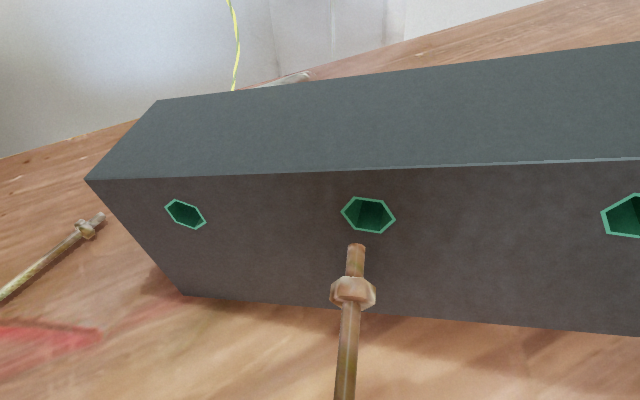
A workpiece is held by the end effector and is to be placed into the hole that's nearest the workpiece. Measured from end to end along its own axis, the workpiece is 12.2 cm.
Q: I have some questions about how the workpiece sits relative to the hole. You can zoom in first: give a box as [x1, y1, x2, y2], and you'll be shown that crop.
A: [240, 70, 570, 400]
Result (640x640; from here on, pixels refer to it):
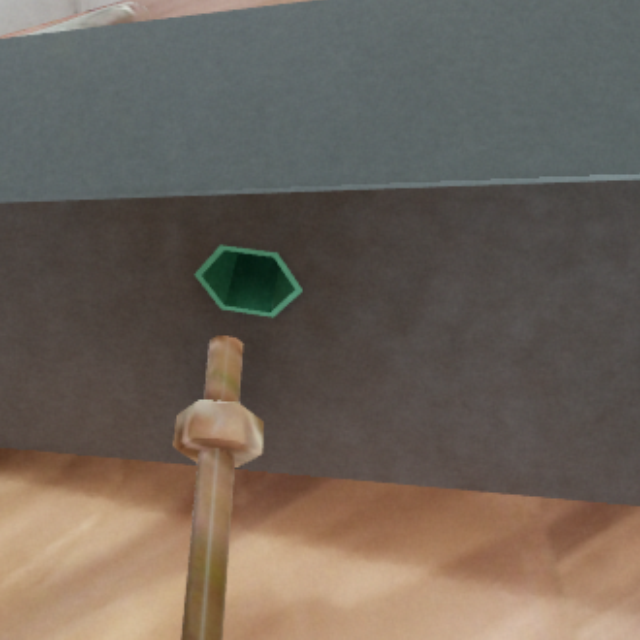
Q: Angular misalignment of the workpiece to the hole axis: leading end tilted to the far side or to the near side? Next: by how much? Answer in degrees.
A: 9° to the near side
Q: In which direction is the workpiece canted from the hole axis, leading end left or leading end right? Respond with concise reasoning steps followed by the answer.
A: Leading end at [226, 344]
30 mm back along its center line: [206, 586]
If it were straight, that would be at [171, 565]
The difference has a component of 39.0 px right
At about 9.34 px/mm, that's 39.0 / 9.34 = 4.2 mm
Its back end leans asin(4.2 / 30) = 8° that way, so its leading end points left
Answer: Left
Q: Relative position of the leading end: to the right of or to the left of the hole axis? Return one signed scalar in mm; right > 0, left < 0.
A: -0.9
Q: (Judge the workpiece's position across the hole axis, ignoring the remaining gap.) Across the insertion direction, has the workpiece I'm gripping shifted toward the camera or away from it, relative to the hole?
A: It has shifted toward the camera.
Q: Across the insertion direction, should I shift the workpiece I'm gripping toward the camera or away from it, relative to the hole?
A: I should shift it away from the camera.
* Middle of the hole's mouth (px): [247, 282]
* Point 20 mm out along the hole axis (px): [221, 393]
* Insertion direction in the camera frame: [0.25, -0.71, 0.66]
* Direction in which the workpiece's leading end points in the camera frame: [0.12, -0.83, 0.55]
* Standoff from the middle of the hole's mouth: 15.5 mm
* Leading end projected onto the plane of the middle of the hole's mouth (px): [246, 259]
